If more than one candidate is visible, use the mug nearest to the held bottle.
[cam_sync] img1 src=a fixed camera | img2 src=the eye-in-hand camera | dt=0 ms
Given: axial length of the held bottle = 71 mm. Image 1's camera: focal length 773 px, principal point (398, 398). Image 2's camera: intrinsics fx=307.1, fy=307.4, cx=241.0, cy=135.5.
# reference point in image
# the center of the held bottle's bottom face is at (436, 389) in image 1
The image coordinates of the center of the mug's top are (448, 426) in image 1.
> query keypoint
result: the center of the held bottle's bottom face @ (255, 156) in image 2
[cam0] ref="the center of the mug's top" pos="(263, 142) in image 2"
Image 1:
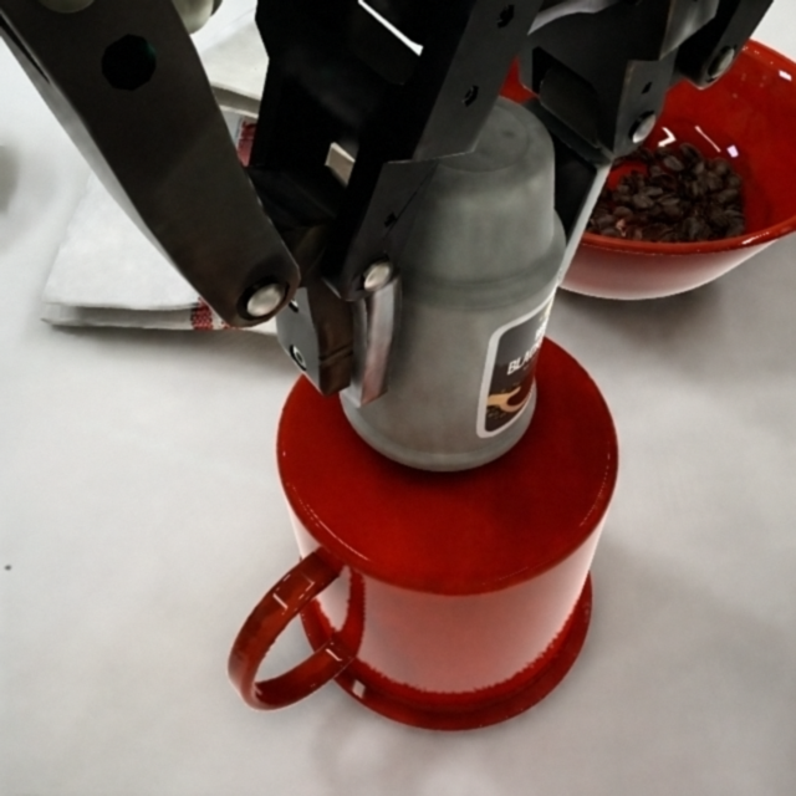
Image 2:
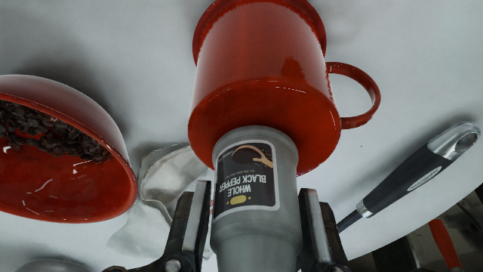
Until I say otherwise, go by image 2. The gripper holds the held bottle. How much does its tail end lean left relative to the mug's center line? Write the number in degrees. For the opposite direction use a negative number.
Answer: -1
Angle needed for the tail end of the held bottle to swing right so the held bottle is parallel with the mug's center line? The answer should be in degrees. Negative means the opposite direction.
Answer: -1
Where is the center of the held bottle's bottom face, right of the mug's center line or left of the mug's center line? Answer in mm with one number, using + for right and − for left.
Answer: -4.3
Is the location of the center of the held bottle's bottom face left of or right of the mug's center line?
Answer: left
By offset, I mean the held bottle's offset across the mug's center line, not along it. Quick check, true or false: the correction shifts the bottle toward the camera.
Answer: True
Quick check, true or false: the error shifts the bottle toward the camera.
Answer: False
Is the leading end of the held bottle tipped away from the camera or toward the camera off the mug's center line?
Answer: away
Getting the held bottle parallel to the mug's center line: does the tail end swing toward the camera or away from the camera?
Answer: away
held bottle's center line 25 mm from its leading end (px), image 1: (444, 319)
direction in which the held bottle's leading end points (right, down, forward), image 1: [-0.03, 0.57, 0.82]
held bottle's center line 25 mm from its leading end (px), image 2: (255, 195)
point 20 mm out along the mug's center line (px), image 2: (263, 174)
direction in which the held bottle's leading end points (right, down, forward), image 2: [0.02, -0.69, 0.72]
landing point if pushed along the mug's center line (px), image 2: (255, 152)
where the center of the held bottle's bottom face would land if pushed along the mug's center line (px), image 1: (436, 397)
